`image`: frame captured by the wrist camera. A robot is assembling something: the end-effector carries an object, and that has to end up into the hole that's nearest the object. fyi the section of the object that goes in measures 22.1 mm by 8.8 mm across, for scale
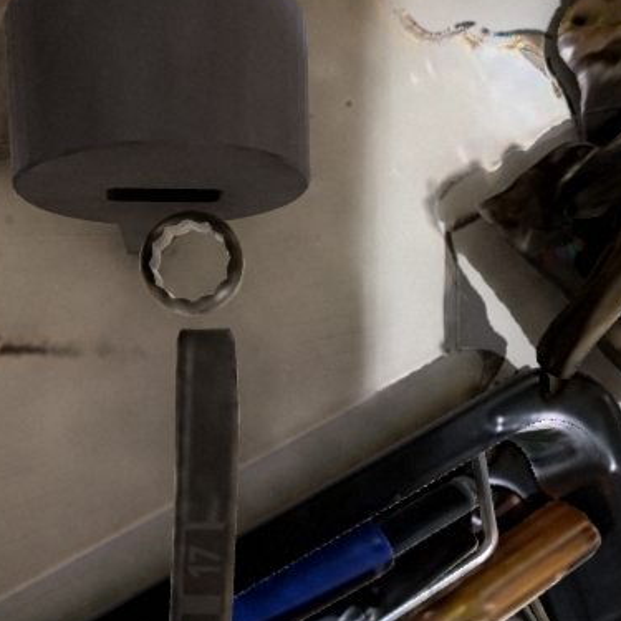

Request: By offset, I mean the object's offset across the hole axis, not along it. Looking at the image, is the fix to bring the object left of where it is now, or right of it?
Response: The fix is to bring it left.

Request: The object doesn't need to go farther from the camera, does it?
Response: No, it doesn't.

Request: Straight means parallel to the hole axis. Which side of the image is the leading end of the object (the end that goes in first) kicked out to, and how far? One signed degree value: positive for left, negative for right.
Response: -4°
